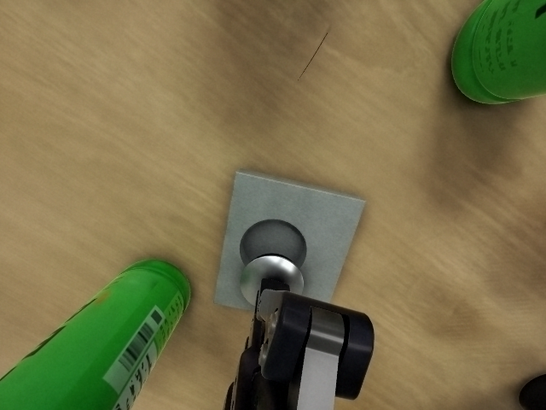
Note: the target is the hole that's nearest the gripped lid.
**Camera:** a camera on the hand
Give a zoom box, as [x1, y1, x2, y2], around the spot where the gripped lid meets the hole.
[210, 170, 390, 350]
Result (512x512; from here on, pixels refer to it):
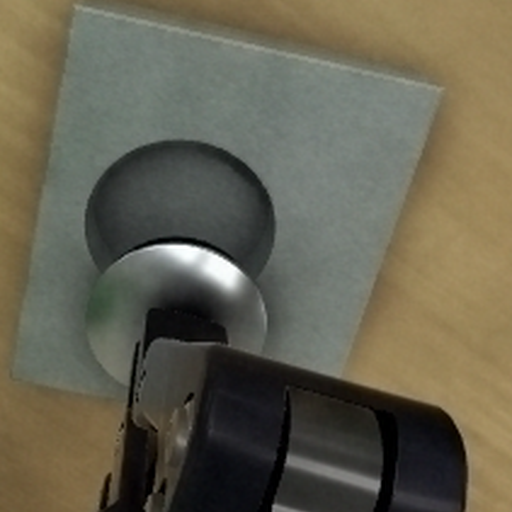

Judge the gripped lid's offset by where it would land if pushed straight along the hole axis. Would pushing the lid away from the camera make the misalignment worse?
Yes

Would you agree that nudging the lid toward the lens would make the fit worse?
No

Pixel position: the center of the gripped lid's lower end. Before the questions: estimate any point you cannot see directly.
(176, 306)

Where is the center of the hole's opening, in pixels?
(179, 229)

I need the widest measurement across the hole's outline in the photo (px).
191 px

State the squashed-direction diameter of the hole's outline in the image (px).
171 px

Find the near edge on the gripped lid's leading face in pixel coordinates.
(181, 235)

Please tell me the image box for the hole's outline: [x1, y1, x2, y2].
[84, 139, 275, 312]

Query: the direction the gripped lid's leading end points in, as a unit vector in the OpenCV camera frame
[0.02, -0.27, 0.96]

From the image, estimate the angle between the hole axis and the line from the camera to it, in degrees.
28°

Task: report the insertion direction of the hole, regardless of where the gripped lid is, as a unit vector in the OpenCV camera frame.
[0.03, -0.28, 0.96]

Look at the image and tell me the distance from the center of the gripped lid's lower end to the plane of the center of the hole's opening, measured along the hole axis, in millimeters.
1.5 mm

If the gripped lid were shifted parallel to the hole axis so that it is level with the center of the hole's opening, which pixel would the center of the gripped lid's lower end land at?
(177, 303)
